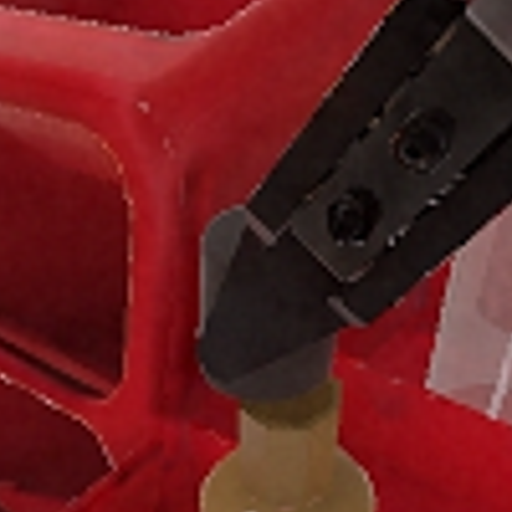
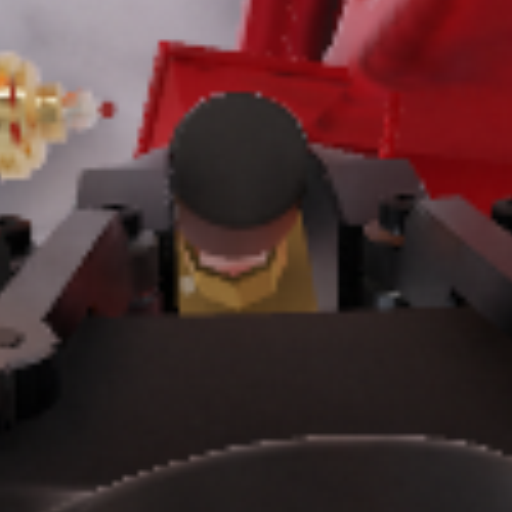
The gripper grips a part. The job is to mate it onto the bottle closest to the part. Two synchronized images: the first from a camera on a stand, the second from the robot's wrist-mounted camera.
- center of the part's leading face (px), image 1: x=264, y=363
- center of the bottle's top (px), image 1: x=290, y=395
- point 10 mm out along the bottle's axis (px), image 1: x=292, y=346
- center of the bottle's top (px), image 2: x=231, y=233
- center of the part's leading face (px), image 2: x=234, y=196
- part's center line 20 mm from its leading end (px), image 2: x=238, y=163
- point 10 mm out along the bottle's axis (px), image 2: x=229, y=218
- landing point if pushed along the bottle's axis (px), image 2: x=235, y=203
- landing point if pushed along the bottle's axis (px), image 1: x=264, y=384

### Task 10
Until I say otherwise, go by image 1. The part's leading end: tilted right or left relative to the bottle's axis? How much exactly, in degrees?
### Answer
left, 3.7°

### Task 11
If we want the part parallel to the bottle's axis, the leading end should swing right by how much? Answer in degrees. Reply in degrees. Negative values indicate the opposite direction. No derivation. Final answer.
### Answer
3.7

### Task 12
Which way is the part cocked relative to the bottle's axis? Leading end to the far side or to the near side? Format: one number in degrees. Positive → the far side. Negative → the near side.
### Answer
-3.1

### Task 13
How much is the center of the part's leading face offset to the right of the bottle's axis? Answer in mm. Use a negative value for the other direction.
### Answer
-4.4

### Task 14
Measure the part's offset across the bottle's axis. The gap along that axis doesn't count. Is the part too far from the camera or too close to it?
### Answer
Too far from the camera, by 3.0 mm.

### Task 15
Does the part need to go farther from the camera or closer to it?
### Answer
Closer to the camera, by 3.0 mm.

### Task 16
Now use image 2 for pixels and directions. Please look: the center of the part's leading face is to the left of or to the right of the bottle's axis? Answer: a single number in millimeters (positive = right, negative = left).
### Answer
1.4

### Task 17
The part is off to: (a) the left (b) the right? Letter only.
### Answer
b
